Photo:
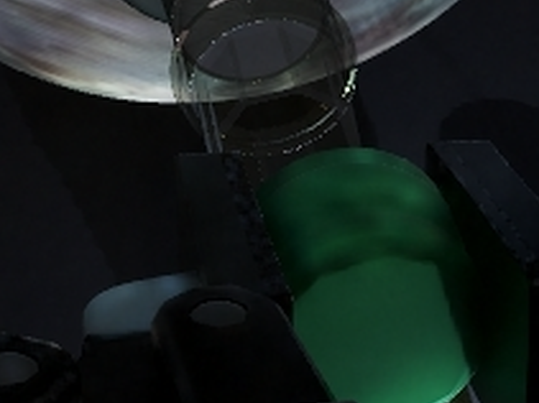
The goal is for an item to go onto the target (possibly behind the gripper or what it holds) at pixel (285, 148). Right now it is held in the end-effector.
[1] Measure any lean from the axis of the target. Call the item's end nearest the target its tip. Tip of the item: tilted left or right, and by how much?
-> Left by 2°

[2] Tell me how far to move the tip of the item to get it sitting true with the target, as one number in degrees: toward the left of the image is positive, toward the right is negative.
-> -2°

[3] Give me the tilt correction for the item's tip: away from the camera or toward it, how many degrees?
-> Toward the camera, 5°

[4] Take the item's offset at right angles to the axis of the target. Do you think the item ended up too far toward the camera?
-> Yes

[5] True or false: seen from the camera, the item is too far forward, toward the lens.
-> True

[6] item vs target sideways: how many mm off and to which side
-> 4 mm, right
